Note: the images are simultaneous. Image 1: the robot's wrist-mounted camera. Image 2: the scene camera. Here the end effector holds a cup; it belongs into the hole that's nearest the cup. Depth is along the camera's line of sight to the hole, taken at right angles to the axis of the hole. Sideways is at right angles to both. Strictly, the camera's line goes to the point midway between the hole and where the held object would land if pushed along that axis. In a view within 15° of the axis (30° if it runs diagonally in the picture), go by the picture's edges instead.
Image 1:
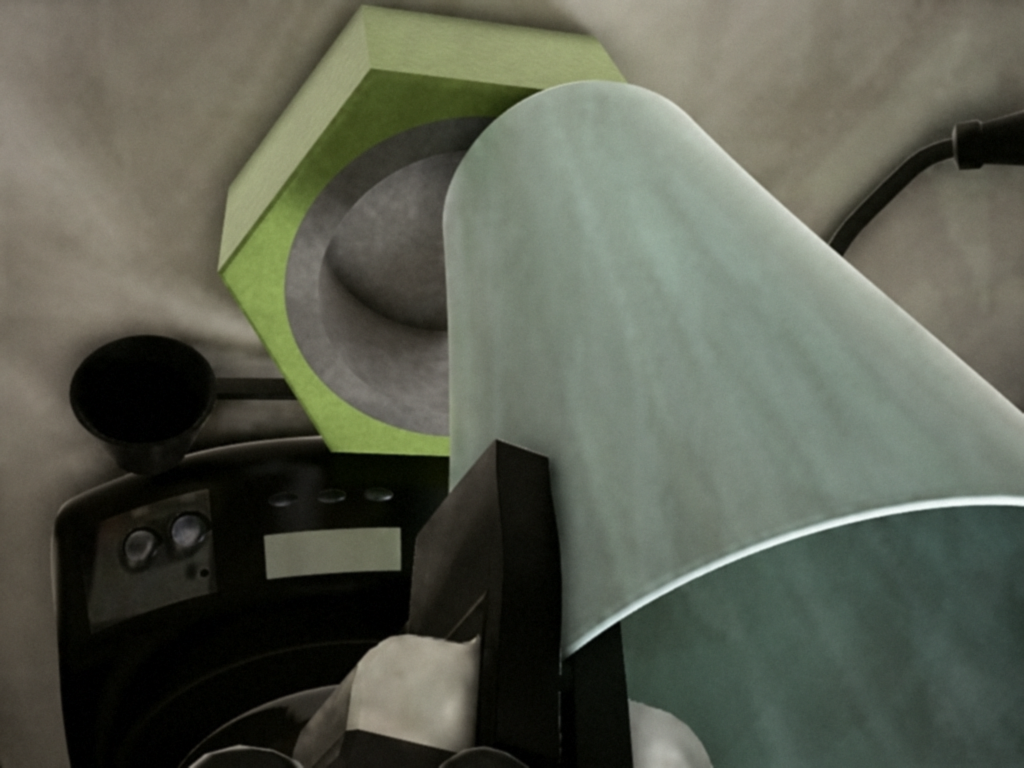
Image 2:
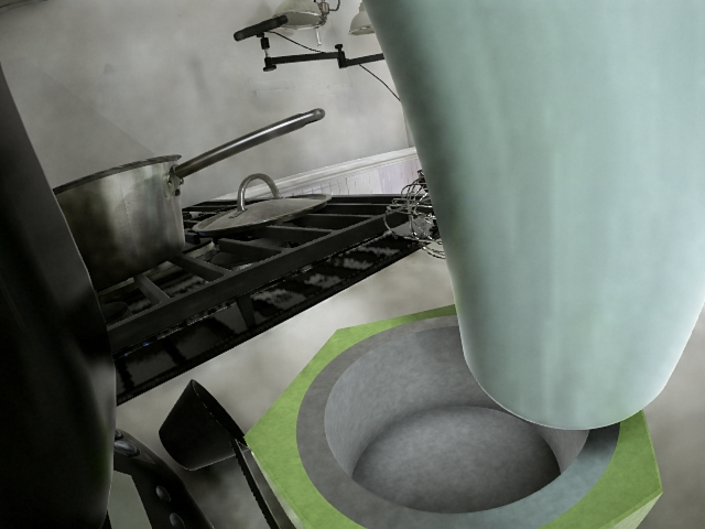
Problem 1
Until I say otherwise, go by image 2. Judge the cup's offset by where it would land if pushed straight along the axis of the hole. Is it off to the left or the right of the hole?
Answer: right
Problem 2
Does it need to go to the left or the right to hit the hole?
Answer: left
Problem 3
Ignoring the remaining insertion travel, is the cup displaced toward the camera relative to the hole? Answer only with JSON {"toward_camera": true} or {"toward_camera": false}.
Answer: {"toward_camera": false}
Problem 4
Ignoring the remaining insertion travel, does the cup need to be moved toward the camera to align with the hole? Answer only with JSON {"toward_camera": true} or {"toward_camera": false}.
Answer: {"toward_camera": true}
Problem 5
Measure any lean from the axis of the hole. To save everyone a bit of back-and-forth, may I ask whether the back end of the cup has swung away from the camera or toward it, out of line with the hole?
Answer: Toward
